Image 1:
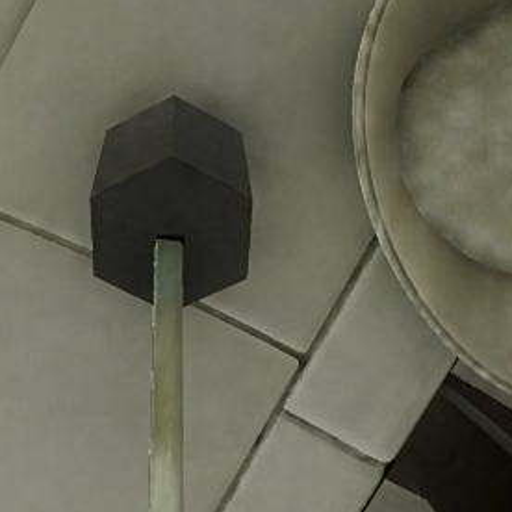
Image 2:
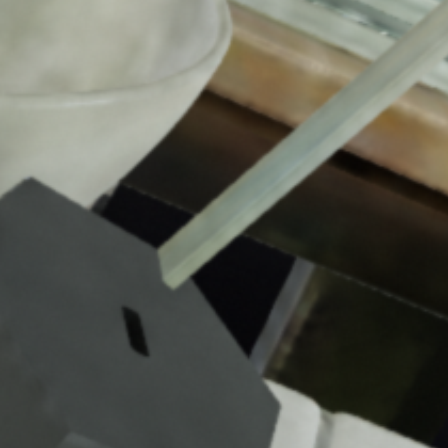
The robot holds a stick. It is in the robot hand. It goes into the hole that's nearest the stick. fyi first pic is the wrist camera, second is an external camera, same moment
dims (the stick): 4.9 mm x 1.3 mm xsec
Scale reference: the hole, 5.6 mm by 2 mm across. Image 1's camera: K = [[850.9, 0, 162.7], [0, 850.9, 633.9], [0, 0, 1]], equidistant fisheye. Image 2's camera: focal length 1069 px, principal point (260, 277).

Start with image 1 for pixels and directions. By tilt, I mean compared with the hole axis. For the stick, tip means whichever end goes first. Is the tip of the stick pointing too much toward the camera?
Yes
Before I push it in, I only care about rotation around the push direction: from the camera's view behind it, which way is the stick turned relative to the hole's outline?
Clockwise
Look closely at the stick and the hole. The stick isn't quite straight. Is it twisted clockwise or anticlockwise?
clockwise
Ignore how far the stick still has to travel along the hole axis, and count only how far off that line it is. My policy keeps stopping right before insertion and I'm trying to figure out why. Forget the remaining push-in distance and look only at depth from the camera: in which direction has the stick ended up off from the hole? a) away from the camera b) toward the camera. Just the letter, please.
b
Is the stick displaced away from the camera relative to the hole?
No
